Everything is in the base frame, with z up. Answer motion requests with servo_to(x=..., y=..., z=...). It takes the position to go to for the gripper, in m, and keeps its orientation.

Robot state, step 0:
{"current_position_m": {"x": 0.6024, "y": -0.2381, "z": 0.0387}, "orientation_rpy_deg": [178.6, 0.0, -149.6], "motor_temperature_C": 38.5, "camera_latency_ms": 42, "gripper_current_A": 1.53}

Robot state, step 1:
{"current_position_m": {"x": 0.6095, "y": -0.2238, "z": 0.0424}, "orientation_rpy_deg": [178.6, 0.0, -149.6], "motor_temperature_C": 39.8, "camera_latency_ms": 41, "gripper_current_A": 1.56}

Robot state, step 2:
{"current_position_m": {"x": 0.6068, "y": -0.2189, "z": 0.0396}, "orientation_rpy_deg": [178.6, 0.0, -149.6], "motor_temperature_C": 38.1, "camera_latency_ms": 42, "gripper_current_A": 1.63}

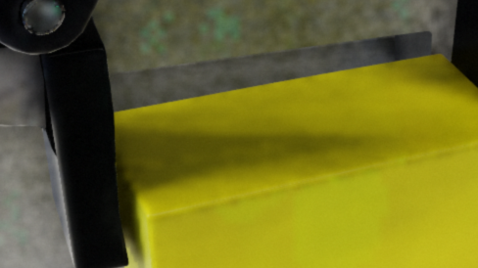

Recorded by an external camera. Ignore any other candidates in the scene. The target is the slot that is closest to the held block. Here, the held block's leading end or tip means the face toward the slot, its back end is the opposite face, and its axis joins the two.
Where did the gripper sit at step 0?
{"x": 0.6024, "y": -0.2381, "z": 0.0387}

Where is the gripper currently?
{"x": 0.6068, "y": -0.2189, "z": 0.0396}

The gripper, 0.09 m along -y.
servo_to(x=0.6068, y=-0.3089, z=0.0396)
